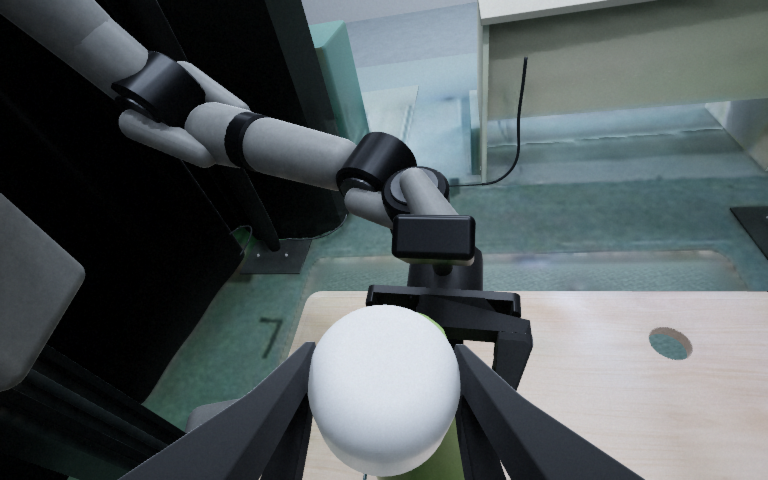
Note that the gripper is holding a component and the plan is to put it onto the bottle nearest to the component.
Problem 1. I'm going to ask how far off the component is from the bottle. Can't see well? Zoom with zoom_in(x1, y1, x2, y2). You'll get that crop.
zoom_in(240, 190, 530, 480)
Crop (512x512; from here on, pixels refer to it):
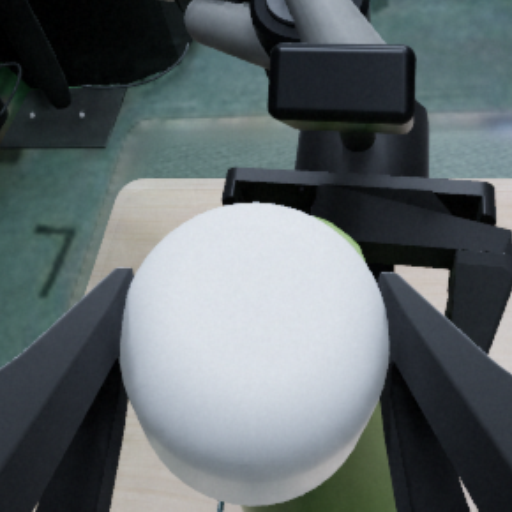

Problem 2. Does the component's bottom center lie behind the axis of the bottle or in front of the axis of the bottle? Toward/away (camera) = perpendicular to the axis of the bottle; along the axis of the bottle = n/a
in front

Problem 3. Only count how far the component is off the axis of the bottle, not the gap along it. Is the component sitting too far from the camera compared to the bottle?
No

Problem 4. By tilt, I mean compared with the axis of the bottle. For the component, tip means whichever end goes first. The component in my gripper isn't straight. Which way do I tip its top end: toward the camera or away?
Away from the camera.

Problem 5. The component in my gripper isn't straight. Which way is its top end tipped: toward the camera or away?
Toward the camera.

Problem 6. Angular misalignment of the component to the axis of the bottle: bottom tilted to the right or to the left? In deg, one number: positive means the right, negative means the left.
-9.2
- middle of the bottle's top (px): [283, 286]
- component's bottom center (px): [252, 368]
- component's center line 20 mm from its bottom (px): [255, 327]
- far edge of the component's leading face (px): [221, 261]
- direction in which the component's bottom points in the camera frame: [-0.02, 0.64, 0.77]
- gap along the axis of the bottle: 8.6 mm
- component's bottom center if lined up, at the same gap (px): [277, 265]
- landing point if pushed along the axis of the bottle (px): [260, 386]
